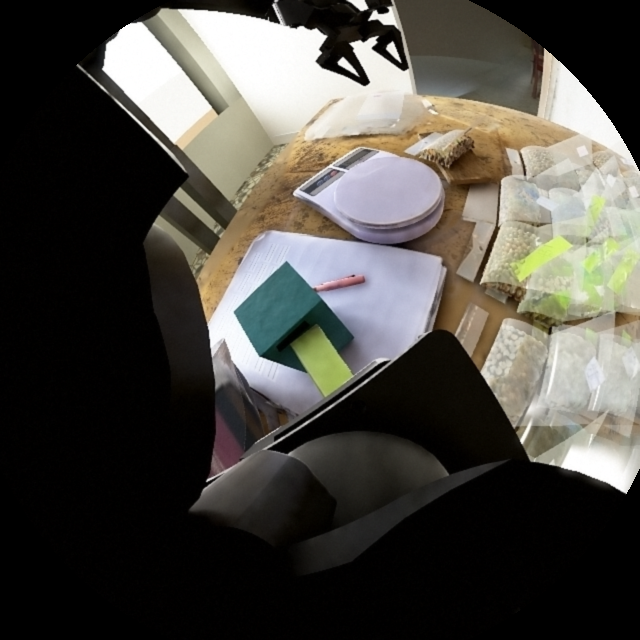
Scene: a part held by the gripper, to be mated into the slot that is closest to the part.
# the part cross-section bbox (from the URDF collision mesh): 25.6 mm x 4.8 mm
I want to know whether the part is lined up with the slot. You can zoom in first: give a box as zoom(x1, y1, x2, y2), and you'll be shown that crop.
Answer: zoom(260, 310, 370, 420)
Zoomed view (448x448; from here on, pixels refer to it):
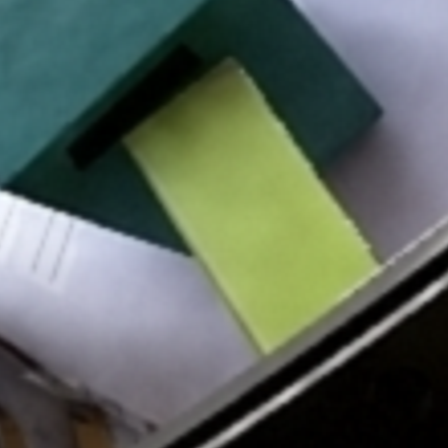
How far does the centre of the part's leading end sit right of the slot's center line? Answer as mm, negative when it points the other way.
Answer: 8.3
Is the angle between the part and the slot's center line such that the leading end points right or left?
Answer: right
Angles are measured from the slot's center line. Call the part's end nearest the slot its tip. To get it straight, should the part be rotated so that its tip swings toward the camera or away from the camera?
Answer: Away from the camera
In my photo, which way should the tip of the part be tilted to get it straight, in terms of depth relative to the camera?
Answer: Away from the camera
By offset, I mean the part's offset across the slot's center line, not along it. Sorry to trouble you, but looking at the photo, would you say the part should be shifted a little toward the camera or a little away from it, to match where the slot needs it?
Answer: toward
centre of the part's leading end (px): (180, 101)
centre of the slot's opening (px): (130, 110)
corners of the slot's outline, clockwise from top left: (53, 159), (182, 42), (205, 61), (82, 172)
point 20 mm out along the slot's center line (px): (190, 191)
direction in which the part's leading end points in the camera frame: [-0.53, -0.74, 0.43]
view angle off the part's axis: 66°
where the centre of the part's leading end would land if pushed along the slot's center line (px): (173, 92)
